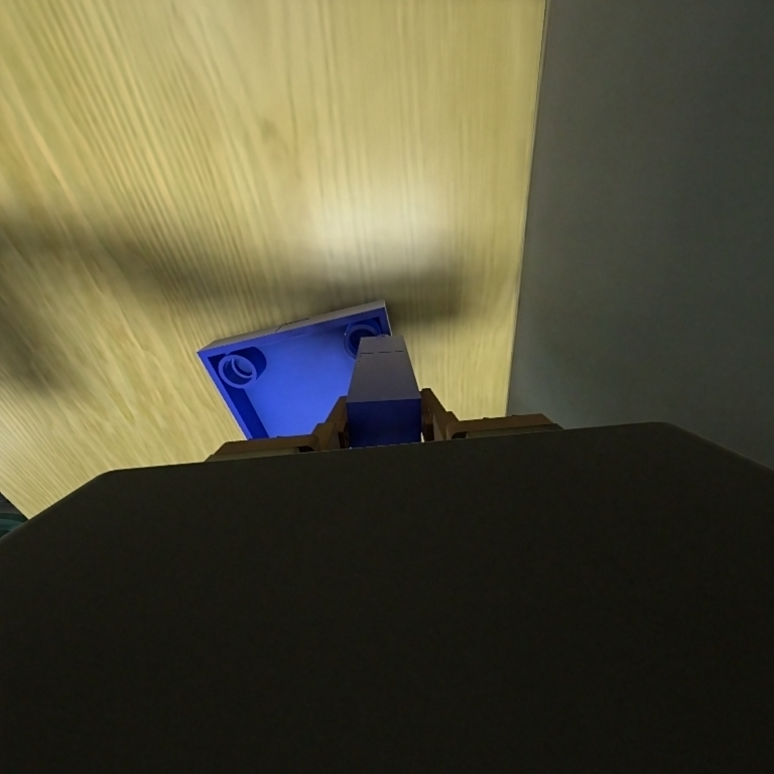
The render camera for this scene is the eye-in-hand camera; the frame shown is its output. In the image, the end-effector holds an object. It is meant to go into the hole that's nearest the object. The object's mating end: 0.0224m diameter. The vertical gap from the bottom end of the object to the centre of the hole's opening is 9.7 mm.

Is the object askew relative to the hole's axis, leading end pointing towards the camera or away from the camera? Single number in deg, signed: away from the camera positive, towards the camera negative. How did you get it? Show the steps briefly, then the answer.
Leading end at [382, 346]
50 mm back along its center line: [383, 368]
If it were straight, that would be at [383, 372]
The difference has a component of 4.2 px towards the camera
At about 1.42 px/mm, that's 4.2 / 1.42 = 3.0 mm
Its rear end leans asin(3.0 / 50) = 3° that way, so its leading end points away from the camera
Final answer: +3
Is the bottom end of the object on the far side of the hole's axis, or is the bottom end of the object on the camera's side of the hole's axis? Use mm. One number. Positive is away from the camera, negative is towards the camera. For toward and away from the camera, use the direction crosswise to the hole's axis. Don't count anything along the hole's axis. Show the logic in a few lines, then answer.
Leading end at [382, 346], hole at [362, 343]
Gap along the axis ≈ 9.7 mm
Pushed straight in, it lands at [382, 342]
Its miss has a component of 2.2 px towards the camera
Scale that way ≈ 1.16 px/mm
Offset = 2.2 / 1.16 = 1.9 mm
Final answer: -1.9
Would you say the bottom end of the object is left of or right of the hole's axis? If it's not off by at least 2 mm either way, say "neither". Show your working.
Leading end at [382, 346], hole at [362, 343]
Gap along the axis ≈ 9.7 mm
Pushed straight in, it lands at [382, 342]
Its miss has a component of 20.0 px right
Scale that way ≈ 1.21 px/mm
Offset = 20.0 / 1.21 = 16.5 mm
Final answer: Right
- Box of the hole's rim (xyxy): [347, 329, 377, 356]
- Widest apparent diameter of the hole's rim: 30 px
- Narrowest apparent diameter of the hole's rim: 28 px
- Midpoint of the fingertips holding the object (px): [386, 405]
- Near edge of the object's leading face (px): [383, 333]
